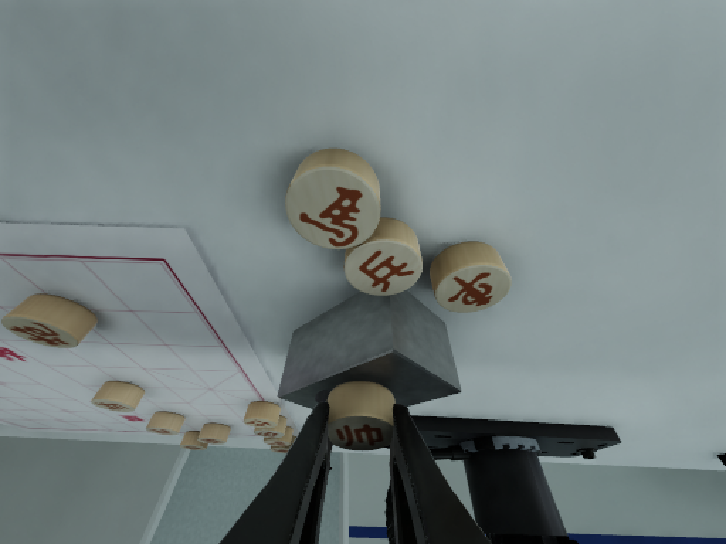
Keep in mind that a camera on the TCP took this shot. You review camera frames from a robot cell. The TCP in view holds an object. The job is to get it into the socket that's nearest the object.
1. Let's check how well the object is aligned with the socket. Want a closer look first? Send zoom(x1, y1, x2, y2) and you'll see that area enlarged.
zoom(270, 300, 450, 480)
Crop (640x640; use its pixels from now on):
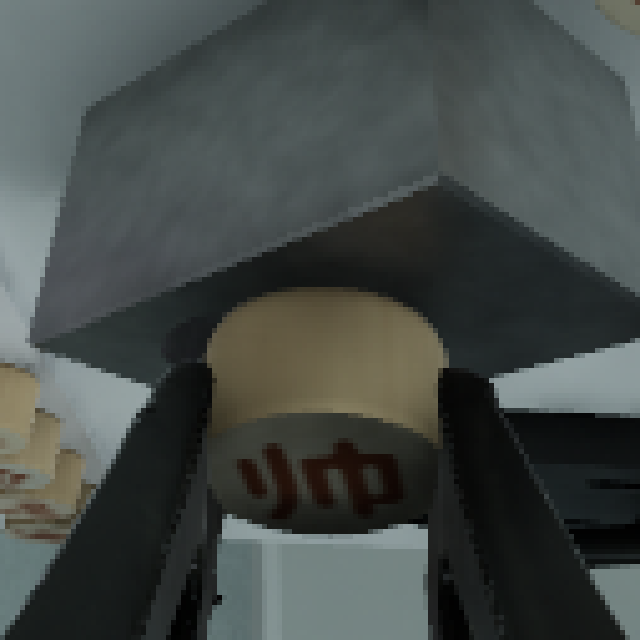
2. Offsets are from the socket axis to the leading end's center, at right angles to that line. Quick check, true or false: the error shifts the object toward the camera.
True
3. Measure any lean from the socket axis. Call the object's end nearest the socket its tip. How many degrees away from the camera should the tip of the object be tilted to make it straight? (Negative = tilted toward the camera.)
-10.3°
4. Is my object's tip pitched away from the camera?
Yes.
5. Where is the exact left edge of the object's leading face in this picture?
(207, 346)
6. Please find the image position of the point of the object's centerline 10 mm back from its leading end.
(323, 453)
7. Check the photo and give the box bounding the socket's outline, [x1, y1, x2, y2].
[161, 306, 408, 396]
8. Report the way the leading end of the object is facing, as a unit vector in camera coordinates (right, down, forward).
[0.02, -0.56, 0.83]
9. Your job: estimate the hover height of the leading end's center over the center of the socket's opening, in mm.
4.0 mm
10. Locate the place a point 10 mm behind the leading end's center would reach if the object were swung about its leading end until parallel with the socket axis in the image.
(323, 460)
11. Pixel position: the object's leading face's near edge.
(330, 281)
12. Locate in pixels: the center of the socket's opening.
(285, 356)
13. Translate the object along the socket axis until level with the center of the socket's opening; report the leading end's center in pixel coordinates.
(326, 311)
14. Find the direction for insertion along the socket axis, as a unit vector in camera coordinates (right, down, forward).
[0.02, -0.70, 0.71]
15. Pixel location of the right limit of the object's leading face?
(444, 355)
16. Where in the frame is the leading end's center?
(325, 351)
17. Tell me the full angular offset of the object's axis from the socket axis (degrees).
10.3°
